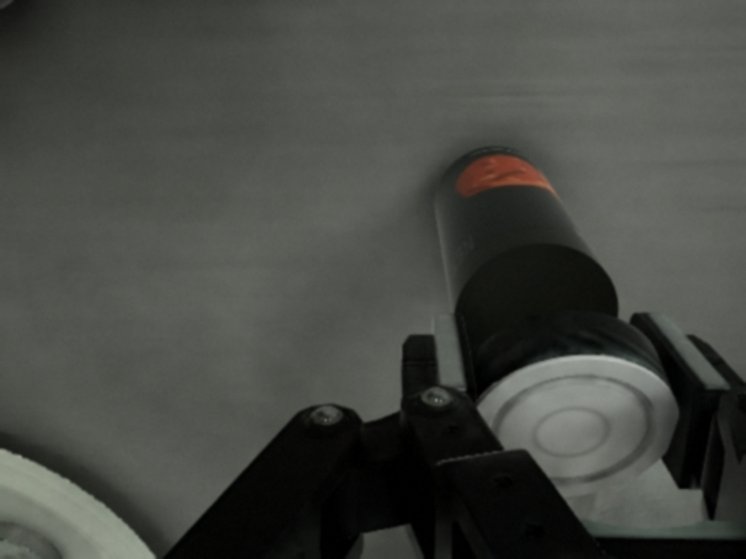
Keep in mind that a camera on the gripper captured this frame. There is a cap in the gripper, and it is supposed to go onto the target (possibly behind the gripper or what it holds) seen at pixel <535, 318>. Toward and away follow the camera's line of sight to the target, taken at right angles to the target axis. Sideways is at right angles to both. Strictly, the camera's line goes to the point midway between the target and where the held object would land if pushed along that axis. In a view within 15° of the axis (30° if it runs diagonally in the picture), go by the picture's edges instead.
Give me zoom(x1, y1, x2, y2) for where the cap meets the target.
zoom(310, 159, 710, 559)
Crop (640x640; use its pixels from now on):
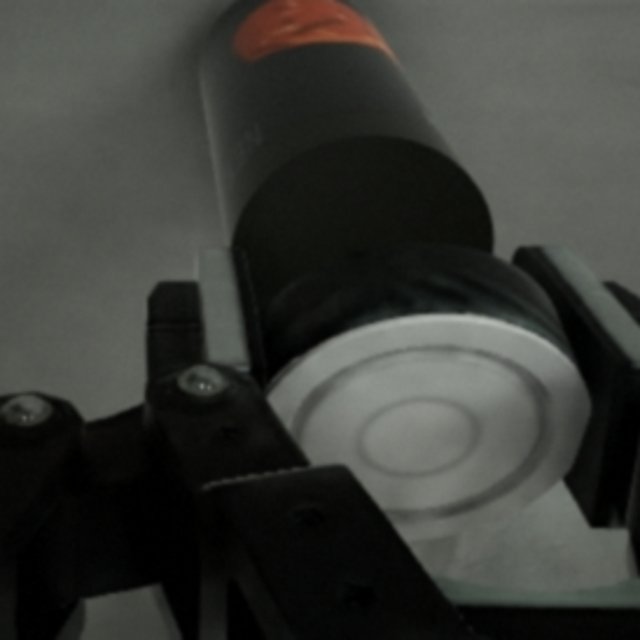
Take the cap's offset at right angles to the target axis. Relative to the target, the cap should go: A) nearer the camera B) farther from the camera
B
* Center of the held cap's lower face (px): (398, 361)
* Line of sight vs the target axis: 31°
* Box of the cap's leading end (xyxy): [242, 242, 560, 462]
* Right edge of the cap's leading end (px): (558, 319)
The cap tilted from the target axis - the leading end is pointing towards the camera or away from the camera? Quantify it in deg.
Towards, 11°
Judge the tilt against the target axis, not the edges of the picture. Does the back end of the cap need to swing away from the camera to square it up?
No
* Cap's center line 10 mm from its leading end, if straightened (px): (416, 408)
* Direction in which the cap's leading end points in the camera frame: [0.02, -0.61, 0.79]
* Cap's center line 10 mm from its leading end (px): (413, 421)
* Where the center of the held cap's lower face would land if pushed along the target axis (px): (355, 248)
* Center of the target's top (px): (361, 256)
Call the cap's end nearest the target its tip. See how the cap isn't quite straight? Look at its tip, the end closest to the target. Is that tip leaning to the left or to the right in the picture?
Right
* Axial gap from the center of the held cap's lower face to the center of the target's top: 31 mm
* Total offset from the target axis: 2 mm
